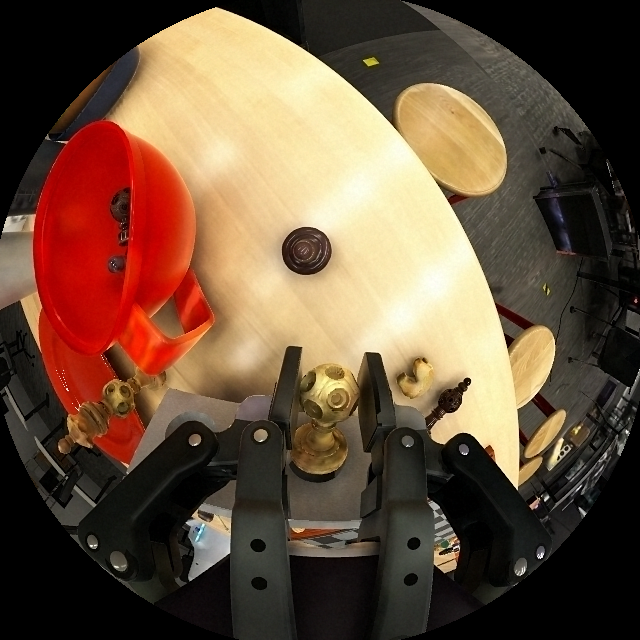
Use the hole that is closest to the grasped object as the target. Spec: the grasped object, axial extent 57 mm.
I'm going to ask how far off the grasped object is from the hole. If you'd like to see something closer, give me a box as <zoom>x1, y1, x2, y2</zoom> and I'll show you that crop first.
<zoom>250, 330, 420, 500</zoom>
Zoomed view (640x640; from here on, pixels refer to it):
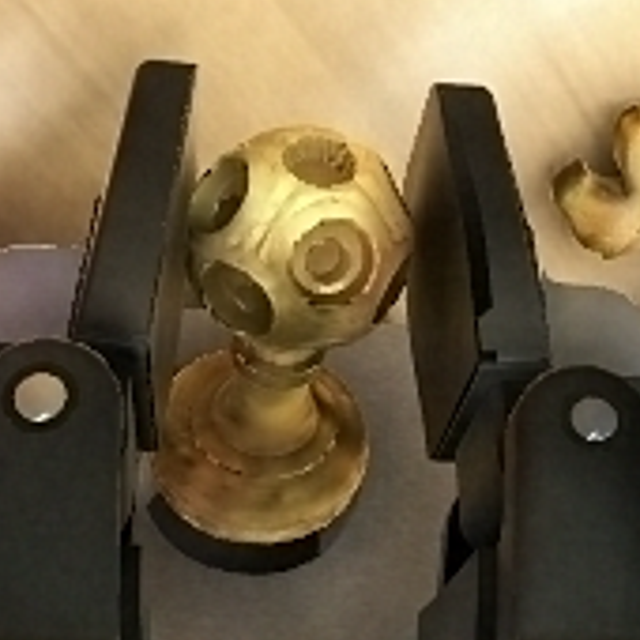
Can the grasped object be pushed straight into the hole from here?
No. Tilt the grasped object's tail end 3 deg right and 7 deg closer to the camera, pivoting on its leading end. Then push it straight in.
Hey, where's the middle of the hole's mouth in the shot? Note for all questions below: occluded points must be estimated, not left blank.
(251, 471)
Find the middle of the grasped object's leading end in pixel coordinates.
(255, 457)
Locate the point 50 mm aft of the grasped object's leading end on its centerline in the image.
(308, 211)
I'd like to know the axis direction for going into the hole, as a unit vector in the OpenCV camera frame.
[-0.14, 0.84, 0.52]
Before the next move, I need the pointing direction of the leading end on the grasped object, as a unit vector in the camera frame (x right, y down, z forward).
[-0.12, 0.91, 0.41]
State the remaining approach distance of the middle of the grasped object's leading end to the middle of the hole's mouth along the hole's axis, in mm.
5 mm
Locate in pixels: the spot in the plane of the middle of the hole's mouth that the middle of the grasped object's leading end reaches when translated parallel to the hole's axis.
(251, 469)
